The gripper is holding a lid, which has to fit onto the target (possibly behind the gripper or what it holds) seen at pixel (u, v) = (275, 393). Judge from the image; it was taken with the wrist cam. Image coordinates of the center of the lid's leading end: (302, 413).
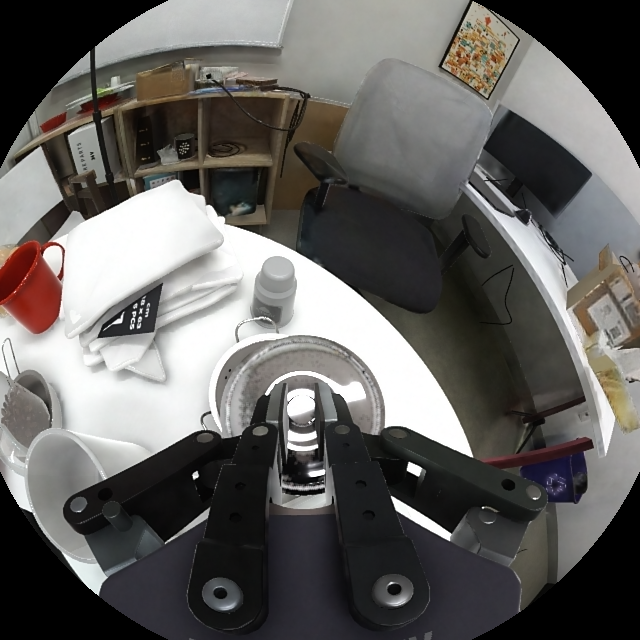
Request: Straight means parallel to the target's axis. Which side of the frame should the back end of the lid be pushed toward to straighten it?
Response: Right

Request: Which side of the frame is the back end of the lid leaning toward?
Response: Left

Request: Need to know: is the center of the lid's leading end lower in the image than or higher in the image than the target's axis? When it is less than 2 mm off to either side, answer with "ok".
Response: Lower

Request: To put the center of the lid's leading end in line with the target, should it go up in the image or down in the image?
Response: Up

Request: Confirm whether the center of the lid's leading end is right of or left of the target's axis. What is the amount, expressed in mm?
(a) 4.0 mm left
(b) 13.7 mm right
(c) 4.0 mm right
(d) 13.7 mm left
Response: b

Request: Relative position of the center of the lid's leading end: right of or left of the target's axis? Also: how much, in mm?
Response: Right, 13.7 mm

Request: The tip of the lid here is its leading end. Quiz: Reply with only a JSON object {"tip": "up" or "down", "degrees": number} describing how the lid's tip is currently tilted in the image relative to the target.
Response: {"tip": "up", "degrees": 4}

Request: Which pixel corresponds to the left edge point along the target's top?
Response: (209, 384)

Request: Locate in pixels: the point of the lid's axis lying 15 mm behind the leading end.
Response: (302, 410)

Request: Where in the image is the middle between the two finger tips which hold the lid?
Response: (302, 398)

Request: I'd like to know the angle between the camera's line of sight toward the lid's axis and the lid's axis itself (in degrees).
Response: 5°

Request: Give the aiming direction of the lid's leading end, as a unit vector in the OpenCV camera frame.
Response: [-0.06, 0.45, 0.89]

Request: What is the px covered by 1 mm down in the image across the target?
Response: 1.3

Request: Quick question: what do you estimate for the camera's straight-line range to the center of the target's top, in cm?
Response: 18.6 cm

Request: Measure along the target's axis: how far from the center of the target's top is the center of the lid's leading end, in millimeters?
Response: Can't tell exactly from nearly end-on: probably 33 to 52 mm. A look from the side would settle it.

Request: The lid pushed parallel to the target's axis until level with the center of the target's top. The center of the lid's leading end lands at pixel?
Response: (292, 421)

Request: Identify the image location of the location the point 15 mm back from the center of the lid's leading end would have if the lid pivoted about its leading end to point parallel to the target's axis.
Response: (307, 409)
